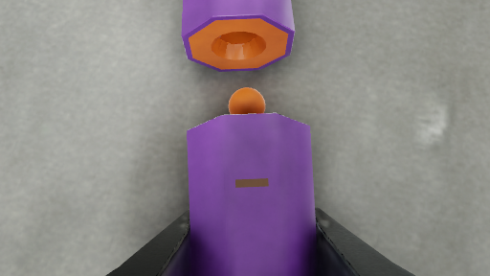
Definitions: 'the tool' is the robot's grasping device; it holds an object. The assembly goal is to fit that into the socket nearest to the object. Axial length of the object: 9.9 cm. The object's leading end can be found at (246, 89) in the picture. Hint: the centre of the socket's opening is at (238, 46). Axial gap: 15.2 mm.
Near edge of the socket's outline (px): (237, 31)
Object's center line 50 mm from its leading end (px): (254, 261)
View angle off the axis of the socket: 61 degrees
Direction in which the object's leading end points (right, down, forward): [-0.04, -0.94, 0.34]
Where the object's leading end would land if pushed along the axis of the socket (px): (243, 44)
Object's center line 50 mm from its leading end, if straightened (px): (254, 261)
